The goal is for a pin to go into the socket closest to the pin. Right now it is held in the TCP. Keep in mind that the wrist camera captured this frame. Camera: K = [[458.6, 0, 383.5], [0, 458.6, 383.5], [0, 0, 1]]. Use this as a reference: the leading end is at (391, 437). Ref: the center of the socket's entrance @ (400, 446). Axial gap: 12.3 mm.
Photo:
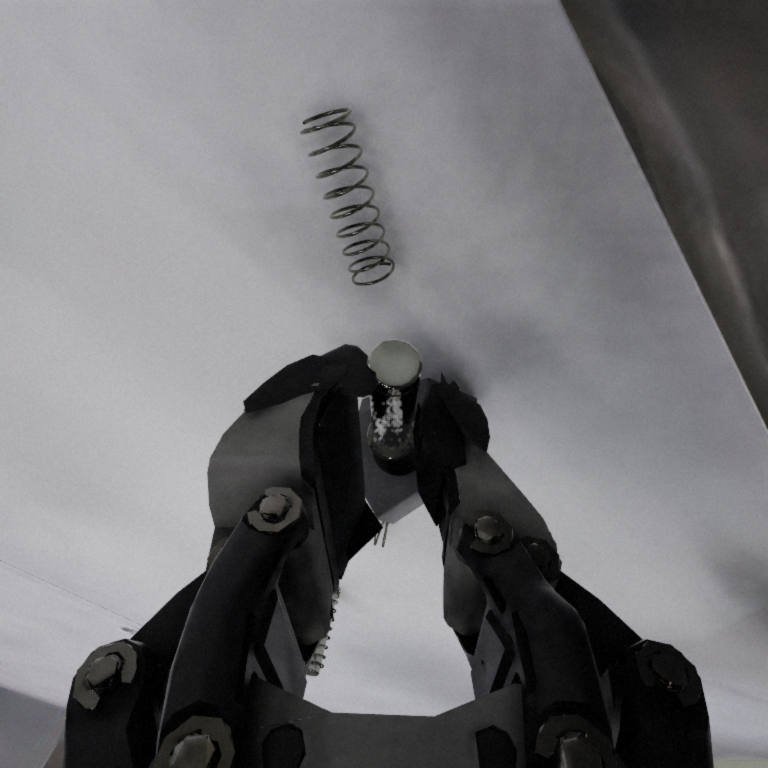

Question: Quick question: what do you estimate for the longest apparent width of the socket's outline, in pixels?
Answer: 58 px
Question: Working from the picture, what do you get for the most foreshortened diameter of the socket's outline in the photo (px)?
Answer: 54 px
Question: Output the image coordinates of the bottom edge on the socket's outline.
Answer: (400, 475)
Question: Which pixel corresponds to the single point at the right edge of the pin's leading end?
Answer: (415, 437)
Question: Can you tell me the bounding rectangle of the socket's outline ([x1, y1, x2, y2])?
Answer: [372, 418, 428, 475]
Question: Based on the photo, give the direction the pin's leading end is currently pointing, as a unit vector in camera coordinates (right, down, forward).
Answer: [0.00, 0.38, 0.93]
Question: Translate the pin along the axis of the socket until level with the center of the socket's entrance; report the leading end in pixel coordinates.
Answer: (400, 446)
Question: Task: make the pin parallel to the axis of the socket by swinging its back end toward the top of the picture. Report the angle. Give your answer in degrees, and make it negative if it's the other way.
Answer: 0
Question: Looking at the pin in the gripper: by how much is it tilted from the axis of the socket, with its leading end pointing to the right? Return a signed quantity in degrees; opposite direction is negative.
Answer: -16
